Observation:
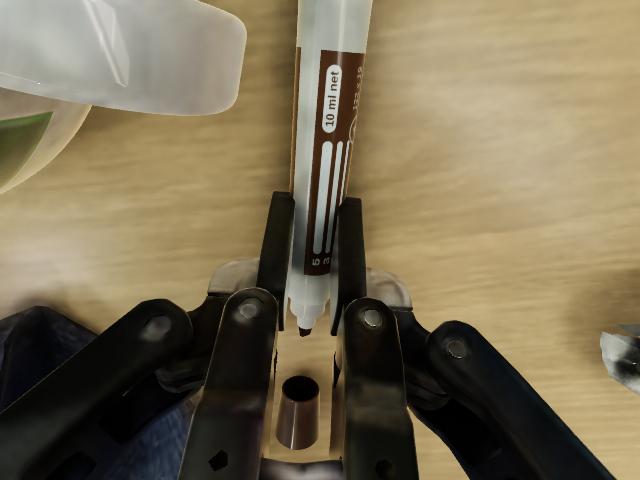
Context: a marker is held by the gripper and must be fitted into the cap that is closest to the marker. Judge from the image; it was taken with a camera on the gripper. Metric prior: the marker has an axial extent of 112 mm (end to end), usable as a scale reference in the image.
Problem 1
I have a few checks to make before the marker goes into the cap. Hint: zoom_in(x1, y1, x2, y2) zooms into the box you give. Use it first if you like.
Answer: zoom_in(180, 240, 380, 440)
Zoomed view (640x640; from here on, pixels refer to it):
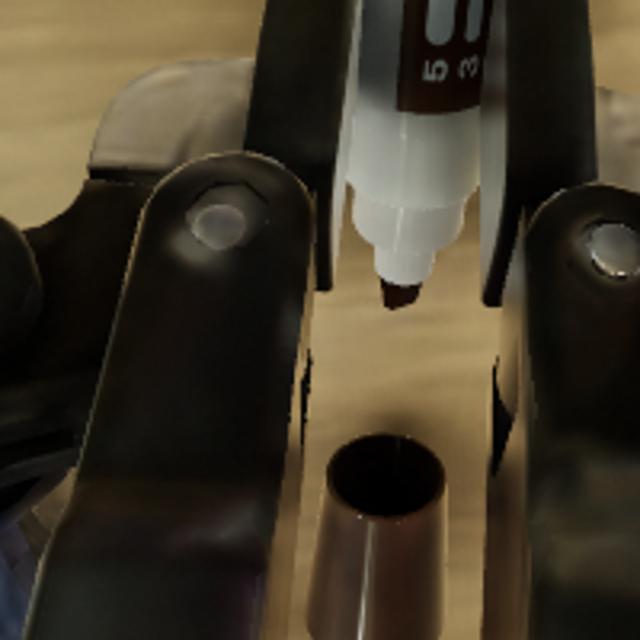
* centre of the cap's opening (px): (386, 474)
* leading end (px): (402, 308)
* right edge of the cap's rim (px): (441, 478)
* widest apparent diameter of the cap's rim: 111 px
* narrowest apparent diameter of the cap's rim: 80 px
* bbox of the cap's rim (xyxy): [330, 435, 441, 516]
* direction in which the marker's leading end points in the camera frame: [-0.09, 0.88, 0.46]
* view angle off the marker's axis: 48 deg
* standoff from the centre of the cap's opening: 25.6 mm
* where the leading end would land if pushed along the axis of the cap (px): (388, 477)
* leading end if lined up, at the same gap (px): (400, 305)
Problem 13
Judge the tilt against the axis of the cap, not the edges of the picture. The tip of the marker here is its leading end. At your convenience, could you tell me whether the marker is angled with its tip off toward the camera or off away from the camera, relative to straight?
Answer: Away
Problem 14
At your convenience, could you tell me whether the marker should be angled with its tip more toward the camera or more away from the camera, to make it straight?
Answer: Toward
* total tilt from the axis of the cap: 6 deg
